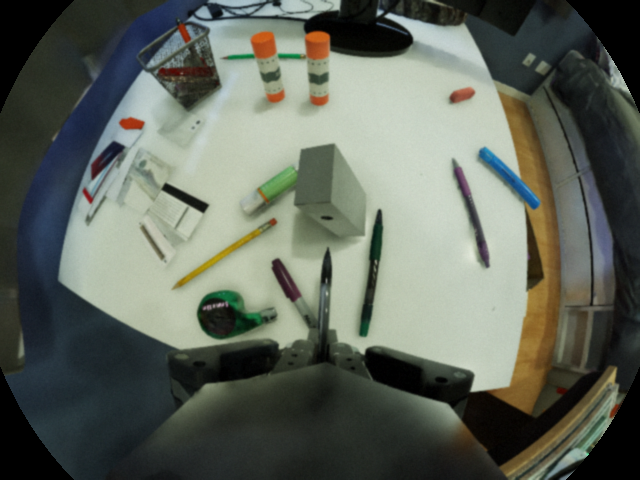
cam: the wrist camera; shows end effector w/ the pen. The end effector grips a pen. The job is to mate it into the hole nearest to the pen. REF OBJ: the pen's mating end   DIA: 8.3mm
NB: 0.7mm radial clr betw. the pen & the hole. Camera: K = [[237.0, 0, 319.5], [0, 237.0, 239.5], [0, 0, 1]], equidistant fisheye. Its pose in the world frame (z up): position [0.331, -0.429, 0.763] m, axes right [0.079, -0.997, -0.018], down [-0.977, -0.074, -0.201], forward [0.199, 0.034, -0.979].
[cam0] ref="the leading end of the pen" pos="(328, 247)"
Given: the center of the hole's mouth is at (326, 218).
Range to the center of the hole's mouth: 18.4 cm
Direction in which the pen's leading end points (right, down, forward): [0.07, -0.94, 0.33]
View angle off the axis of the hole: 73.1°
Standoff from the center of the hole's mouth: 0.0225 m
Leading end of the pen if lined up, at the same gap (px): (324, 246)
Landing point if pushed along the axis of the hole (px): (330, 219)

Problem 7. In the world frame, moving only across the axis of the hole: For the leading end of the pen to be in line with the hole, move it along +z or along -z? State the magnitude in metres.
Hard to tell from this view: probably between 0.0000 m and 0.0120 m +z. A closer look or another angle would help.

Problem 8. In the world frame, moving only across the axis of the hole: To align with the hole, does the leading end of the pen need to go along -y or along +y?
+y

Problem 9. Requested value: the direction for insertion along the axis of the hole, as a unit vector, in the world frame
[1.00, 0.00, 0.00]

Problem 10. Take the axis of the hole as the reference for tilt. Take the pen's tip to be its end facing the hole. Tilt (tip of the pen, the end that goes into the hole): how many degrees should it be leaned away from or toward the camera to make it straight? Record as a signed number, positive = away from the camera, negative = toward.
-7.6°

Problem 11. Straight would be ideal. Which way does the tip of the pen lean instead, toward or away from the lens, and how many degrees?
Away from the lens, 7.6°

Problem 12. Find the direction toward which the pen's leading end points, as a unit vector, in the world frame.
[0.99, 0.01, -0.13]

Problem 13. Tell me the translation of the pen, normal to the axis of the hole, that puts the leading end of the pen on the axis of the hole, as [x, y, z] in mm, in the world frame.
[0.0, 2.6, 2.5]

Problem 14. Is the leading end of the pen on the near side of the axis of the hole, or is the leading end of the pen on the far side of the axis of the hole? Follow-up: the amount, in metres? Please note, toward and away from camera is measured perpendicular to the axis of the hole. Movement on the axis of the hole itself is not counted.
Can't tell exactly from this view: probably between 0.0050 m to the near side and 0.0070 m to the far side. A closer look or another angle would help.

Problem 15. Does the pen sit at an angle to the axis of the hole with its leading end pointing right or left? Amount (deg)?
0.8° left
